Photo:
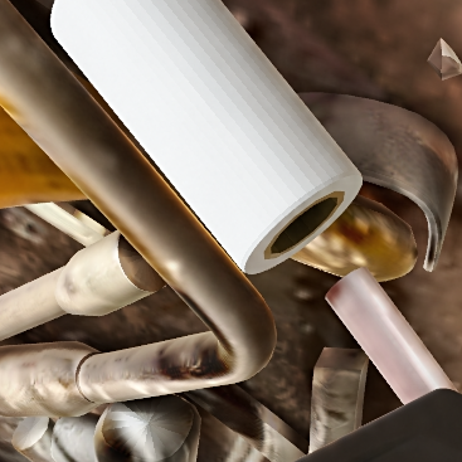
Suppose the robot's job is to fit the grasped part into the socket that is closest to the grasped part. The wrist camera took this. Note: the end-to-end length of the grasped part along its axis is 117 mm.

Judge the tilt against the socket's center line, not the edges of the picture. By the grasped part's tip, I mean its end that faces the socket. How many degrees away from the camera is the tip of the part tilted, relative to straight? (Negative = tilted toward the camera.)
3.3°
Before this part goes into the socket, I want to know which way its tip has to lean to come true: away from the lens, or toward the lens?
Toward the lens
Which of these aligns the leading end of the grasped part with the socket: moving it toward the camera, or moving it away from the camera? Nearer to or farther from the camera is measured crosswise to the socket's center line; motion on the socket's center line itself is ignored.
Toward
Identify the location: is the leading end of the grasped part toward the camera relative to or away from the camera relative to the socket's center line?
Away
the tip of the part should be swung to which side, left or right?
left
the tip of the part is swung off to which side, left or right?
right
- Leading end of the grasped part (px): [345, 282]
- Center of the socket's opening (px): [304, 225]
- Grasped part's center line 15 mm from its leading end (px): [403, 361]
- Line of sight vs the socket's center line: 76.4°
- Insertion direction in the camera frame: [-0.63, -0.78, 0.03]
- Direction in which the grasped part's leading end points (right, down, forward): [-0.59, -0.80, 0.08]
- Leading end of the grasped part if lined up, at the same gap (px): [346, 278]
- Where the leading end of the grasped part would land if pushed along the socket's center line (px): [304, 231]
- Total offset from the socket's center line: 3.1 mm
